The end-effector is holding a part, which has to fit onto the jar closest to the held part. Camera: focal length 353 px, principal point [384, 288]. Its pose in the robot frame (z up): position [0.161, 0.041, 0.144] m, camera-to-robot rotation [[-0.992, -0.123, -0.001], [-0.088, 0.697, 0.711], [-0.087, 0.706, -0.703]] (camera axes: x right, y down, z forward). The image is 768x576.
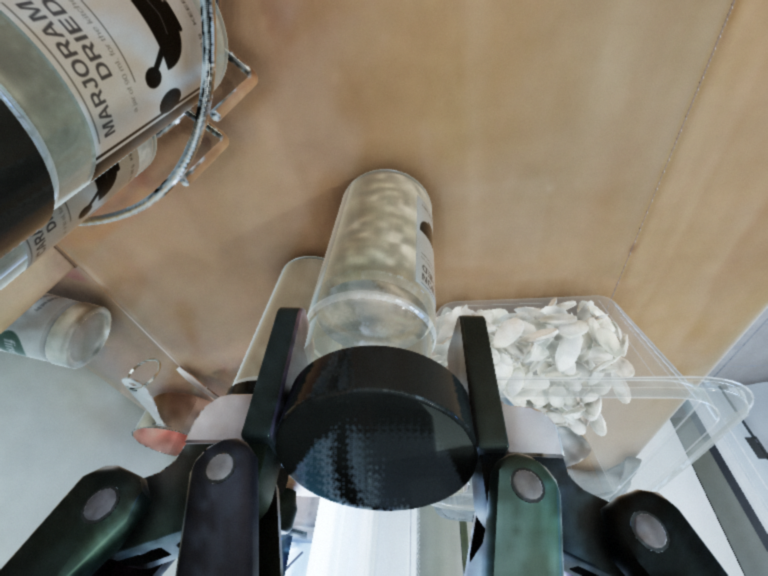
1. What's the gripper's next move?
Tilt the part's back end 13° away from the camera, pivoting on its leading end. Shift the part 5 mm left and 8 mm away from the camera. Then guide it straight on.

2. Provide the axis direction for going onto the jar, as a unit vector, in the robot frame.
[0.00, 0.00, -1.00]

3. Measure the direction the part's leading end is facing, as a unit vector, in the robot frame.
[0.00, 0.22, -0.98]

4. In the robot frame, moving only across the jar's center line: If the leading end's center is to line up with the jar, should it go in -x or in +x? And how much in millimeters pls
5 mm +x

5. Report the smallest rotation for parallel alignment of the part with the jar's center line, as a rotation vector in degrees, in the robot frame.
[-13, 0, 0]
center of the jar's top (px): [365, 373]
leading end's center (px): [379, 412]
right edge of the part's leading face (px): [468, 423]
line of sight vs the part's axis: 52°
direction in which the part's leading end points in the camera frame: [0.06, -0.53, 0.84]
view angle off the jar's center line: 59°
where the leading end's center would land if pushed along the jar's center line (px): [384, 359]
